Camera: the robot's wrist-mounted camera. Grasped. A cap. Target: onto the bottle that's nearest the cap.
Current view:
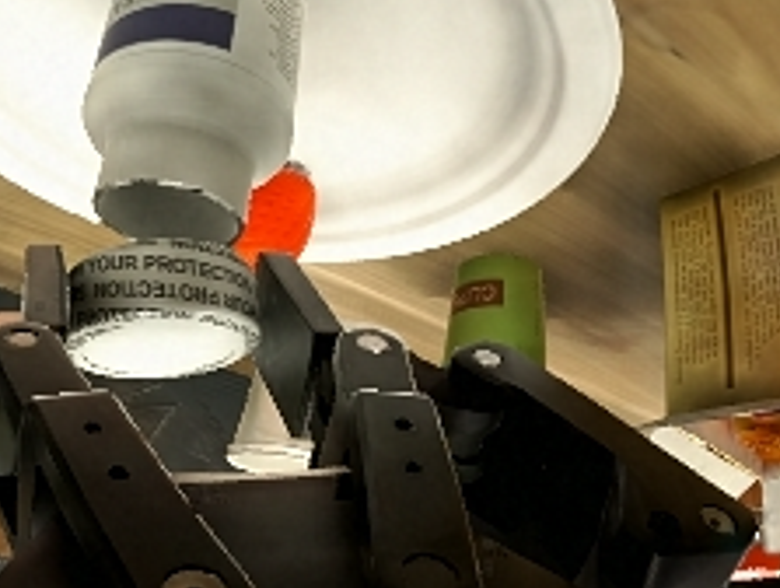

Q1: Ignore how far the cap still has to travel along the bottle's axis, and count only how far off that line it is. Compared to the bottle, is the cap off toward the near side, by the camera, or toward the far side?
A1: Toward the far side, 3.9 mm.

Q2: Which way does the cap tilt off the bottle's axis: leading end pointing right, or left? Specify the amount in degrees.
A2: 15° left

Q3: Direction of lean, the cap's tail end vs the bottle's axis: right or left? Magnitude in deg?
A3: 15° right

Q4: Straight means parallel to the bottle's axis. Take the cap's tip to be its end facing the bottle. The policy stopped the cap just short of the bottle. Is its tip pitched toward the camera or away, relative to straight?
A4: Its tip is pitched away from the camera.

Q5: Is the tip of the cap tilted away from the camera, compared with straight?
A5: Yes
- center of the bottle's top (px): [167, 219]
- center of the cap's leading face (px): [156, 278]
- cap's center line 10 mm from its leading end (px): [160, 324]
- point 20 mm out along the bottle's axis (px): [148, 309]
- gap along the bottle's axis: 11.8 mm
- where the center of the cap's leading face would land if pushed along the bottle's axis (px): [168, 227]
